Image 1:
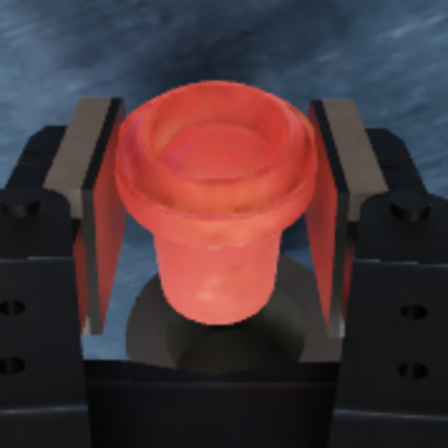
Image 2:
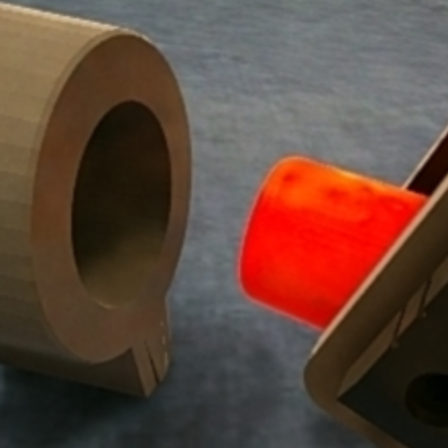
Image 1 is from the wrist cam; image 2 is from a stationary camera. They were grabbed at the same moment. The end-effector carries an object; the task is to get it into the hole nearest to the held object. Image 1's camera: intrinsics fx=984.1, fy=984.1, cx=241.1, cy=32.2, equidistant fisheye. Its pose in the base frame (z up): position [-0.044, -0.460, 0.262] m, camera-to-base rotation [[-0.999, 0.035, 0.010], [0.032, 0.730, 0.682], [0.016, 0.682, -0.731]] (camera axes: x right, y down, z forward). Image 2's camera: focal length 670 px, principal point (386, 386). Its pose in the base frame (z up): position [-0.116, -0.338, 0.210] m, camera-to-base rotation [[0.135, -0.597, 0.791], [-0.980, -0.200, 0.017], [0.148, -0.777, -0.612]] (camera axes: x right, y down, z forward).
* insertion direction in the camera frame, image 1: [-0.01, 0.73, 0.68]
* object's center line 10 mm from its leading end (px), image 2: (333, 251)
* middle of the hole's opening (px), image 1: (235, 333)
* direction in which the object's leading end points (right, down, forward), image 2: [-0.94, -0.34, -0.04]

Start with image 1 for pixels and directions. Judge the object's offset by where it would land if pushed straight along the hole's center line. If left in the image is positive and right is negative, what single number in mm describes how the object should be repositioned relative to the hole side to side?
-3 mm

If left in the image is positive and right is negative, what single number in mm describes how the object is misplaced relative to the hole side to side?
+3 mm
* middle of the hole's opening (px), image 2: (128, 208)
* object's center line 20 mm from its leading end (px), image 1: (216, 204)
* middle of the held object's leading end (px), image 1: (218, 287)
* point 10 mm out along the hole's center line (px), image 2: (203, 225)
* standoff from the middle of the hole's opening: 17 mm
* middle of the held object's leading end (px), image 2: (261, 224)

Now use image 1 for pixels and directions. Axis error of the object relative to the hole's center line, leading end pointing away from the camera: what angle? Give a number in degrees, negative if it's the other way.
-9

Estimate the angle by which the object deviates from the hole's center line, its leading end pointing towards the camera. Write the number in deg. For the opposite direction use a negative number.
+9
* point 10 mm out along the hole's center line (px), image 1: (235, 305)
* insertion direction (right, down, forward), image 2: [-0.97, -0.22, 0.05]
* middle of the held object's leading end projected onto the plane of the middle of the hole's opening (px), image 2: (139, 198)
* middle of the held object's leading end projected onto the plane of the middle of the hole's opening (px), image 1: (218, 334)

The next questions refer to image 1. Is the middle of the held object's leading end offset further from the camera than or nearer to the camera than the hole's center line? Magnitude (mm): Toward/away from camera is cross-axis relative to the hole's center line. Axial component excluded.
0 mm

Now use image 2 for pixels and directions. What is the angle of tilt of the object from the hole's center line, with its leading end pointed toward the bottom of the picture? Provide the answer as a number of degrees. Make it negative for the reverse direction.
-8

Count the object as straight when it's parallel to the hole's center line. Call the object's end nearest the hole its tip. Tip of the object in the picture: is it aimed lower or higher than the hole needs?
higher
